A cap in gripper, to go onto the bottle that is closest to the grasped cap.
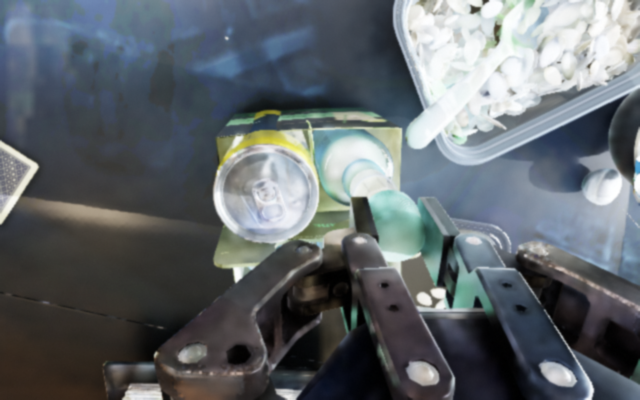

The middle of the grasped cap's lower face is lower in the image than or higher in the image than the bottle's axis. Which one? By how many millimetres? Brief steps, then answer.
Leading end at (388, 214), bottle at (382, 207)
Gap along the axis ≈ 10.6 mm
Pushed straight on, it lands at (382, 206)
Its miss has a component of 0.5 px toward the top of the picture
Scale that way ≈ 1.93 px/mm
Offset = 0.5 / 1.93 = 0.3 mm
Final answer: 0.3 mm higher
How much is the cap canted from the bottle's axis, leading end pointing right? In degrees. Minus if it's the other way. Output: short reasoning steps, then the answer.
Leading end at (388, 214)
20 mm back along its center line: (396, 236)
If it were straight, that would be at (401, 232)
The difference has a component of 4.8 px left
At about 2.37 px/mm, that's 4.8 / 2.37 = 2.0 mm
Its back end leans asin(2.0 / 20) = 6° that way, so its leading end points right
Final answer: 6
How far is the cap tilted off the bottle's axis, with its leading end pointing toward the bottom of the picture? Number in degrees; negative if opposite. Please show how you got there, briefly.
Leading end at (388, 214)
20 mm back along its center line: (396, 236)
If it were straight, that would be at (401, 232)
The difference has a component of 3.9 px toward the bottom of the picture
At about 2.23 px/mm, that's 3.9 / 2.23 = 1.7 mm
Its back end leans asin(1.7 / 20) = 5° that way, so its leading end points toward the top of the picture
Final answer: -5
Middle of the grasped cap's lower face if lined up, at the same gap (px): (388, 215)
